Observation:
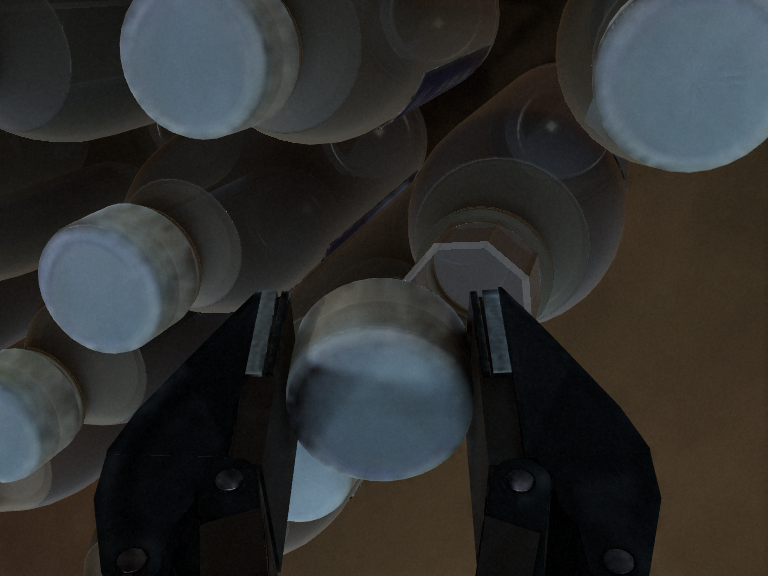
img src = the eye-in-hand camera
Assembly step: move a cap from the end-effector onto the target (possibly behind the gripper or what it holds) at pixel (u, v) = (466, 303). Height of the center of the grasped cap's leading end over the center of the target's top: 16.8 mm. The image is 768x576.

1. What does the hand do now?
Swing the cap's tail end 15° left and 7° toward the top of the picture, pivoting on its leading end. Shift the cap 12.2 mm right and 4.9 mm toward the top of the picture. Then guide it straight on.
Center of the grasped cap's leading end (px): (382, 353)
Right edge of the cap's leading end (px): (470, 351)
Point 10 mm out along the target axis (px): (456, 322)
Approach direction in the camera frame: [0.29, -0.35, 0.89]
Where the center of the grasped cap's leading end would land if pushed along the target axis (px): (406, 318)
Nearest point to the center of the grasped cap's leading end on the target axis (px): (448, 337)
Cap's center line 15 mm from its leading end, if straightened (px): (356, 391)
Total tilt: 17°
